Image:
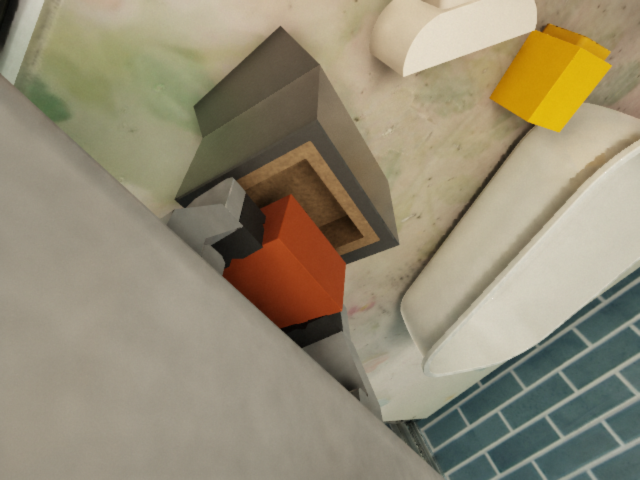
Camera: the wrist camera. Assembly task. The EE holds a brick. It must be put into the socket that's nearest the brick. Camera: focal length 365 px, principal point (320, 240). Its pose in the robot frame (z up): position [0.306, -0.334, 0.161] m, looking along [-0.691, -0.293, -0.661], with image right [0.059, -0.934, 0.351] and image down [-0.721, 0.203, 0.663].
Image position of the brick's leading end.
(282, 237)
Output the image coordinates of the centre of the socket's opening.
(289, 223)
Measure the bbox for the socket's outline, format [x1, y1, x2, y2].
[210, 158, 364, 271]
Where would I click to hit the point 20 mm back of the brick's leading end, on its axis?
(270, 282)
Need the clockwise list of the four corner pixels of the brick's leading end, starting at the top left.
(227, 224), (292, 193), (337, 250), (275, 274)
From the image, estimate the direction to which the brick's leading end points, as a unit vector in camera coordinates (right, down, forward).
[0.11, -0.67, 0.74]
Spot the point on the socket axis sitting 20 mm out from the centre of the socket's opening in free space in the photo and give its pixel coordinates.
(284, 270)
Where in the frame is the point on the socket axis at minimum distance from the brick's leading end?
(289, 227)
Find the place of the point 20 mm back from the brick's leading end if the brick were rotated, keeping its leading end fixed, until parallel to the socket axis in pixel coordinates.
(276, 286)
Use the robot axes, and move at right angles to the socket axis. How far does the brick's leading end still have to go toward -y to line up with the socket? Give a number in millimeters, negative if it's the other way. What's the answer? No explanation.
1.9
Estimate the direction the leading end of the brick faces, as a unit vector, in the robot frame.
[-0.02, -0.45, -0.89]
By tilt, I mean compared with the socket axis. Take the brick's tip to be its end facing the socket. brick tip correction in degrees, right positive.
-6
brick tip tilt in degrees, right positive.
6
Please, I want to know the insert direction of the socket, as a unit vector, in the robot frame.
[0.04, -0.37, -0.93]
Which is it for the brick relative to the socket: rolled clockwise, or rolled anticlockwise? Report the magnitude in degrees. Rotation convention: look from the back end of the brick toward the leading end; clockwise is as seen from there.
Anticlockwise, 1 degree
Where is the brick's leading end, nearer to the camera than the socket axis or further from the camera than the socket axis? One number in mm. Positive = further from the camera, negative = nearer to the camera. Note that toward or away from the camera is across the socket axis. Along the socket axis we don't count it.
5.2
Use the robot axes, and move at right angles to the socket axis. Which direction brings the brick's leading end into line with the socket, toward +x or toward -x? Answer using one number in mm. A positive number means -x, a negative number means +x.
-5.0
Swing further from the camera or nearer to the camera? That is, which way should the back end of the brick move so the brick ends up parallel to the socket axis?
Further
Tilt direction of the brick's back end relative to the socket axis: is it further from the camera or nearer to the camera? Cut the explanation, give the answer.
Nearer
